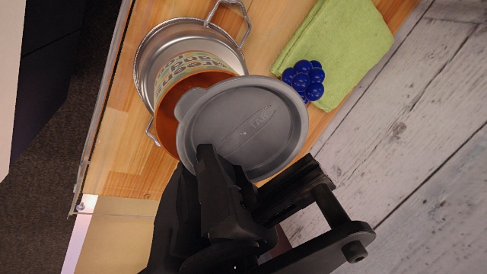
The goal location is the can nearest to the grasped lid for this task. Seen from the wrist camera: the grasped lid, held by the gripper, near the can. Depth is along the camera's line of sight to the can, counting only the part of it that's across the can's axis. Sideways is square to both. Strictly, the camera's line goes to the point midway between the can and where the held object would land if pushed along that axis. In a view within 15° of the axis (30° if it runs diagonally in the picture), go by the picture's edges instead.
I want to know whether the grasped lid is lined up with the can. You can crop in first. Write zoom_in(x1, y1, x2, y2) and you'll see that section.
zoom_in(60, 0, 320, 260)
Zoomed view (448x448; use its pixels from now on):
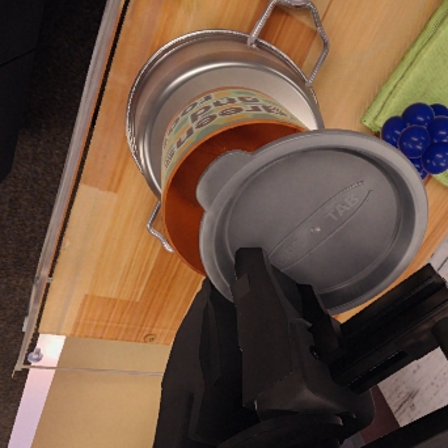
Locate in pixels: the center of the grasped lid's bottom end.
(315, 230)
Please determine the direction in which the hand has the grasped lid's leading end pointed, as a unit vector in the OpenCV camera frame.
[-0.22, -0.59, 0.78]
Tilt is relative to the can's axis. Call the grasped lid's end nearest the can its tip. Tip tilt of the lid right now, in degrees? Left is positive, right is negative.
-7.3°
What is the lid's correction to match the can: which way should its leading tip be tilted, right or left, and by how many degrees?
Left, 7.3 degrees
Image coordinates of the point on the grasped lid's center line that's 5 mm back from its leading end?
(319, 240)
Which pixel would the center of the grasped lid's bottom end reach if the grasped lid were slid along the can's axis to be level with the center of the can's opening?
(294, 197)
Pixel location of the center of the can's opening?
(261, 212)
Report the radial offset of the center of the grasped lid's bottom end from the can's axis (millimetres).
12.5 mm
